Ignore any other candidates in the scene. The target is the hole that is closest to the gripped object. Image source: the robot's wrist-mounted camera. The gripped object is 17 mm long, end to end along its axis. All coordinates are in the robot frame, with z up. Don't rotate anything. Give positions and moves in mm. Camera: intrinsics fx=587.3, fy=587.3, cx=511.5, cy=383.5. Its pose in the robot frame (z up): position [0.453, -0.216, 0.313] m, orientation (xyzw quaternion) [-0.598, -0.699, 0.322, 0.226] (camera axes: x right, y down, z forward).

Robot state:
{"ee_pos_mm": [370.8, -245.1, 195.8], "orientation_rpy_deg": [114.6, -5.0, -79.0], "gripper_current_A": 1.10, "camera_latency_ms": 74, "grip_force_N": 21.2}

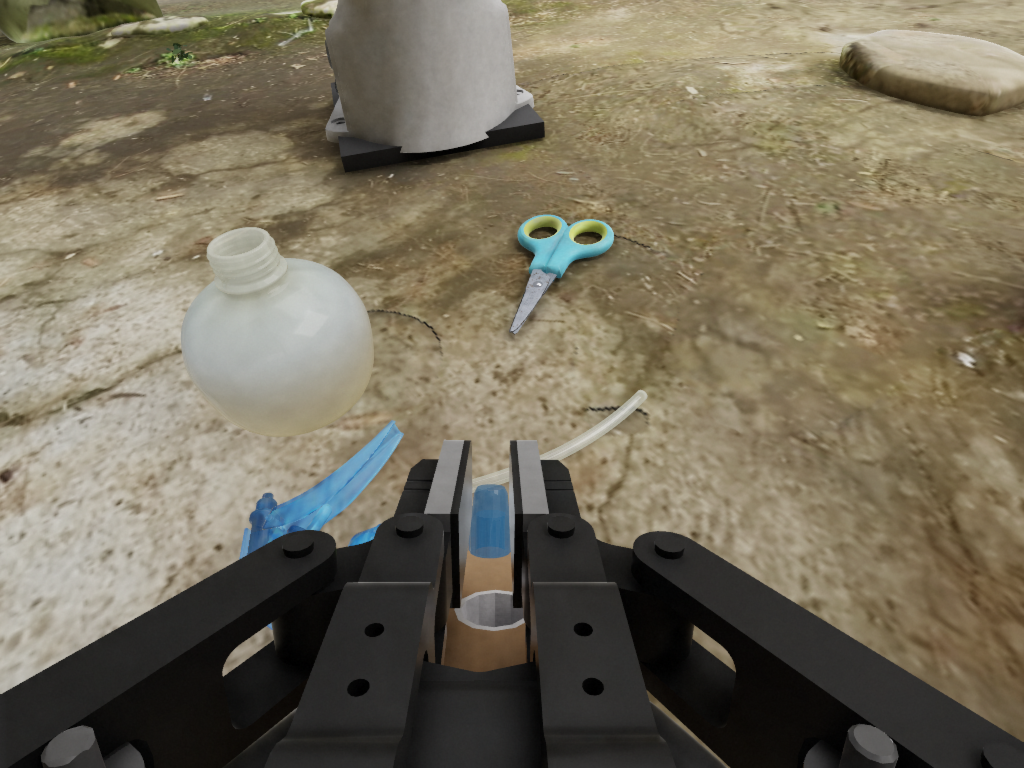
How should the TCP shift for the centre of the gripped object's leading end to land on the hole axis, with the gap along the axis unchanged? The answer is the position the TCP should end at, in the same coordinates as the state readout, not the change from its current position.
[373.6, -243.2, 198.0]
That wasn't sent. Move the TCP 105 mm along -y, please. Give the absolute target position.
[370.8, -350.1, 195.8]
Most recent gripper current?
1.10 A
